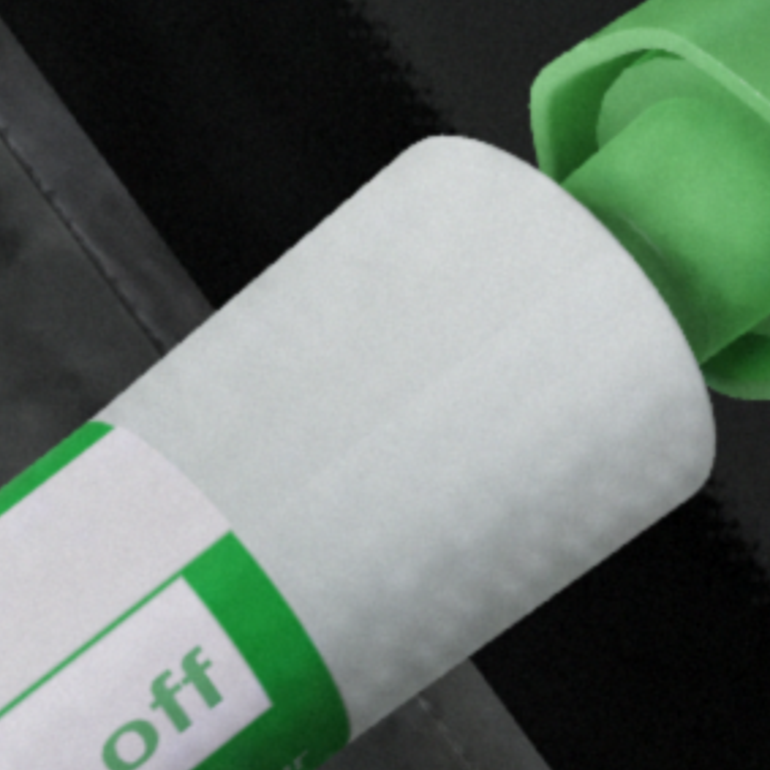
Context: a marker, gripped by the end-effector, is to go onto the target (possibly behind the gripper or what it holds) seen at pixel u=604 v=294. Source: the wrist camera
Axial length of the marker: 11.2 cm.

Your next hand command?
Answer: Tilt the marker's back end 5.2° toward the viewer, pivoting on its leading end. Then guide it straight on.
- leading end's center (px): (550, 320)
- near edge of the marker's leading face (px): (633, 253)
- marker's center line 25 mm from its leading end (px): (94, 678)
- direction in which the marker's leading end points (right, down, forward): [0.79, -0.61, 0.09]
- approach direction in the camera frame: [0.78, -0.60, 0.18]
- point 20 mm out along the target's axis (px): (253, 572)
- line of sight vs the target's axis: 59.3°
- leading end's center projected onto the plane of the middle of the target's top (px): (590, 288)
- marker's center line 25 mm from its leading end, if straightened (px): (104, 672)
